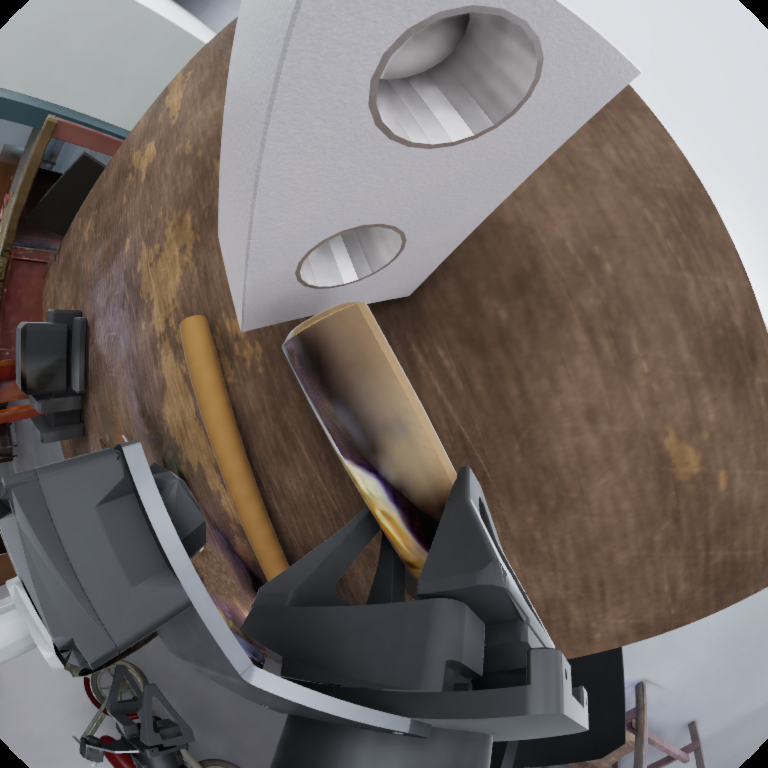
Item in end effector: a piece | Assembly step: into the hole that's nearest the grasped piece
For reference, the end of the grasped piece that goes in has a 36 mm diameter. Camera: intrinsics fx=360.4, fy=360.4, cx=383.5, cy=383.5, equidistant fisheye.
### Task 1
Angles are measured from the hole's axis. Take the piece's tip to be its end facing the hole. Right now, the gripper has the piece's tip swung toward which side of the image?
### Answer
Left

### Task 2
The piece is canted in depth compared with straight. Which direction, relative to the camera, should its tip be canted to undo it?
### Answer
Away from the camera

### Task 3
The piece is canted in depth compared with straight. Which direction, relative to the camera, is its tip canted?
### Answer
Toward the camera
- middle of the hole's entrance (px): (351, 259)
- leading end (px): (320, 318)
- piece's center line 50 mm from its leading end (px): (383, 436)
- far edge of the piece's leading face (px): (323, 322)
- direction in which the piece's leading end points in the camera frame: [-0.46, -0.88, -0.11]
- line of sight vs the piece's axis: 82 degrees
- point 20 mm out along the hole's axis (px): (369, 304)
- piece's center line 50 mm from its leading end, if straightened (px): (367, 448)
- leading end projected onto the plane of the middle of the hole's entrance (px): (305, 276)
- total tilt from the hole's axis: 15 degrees
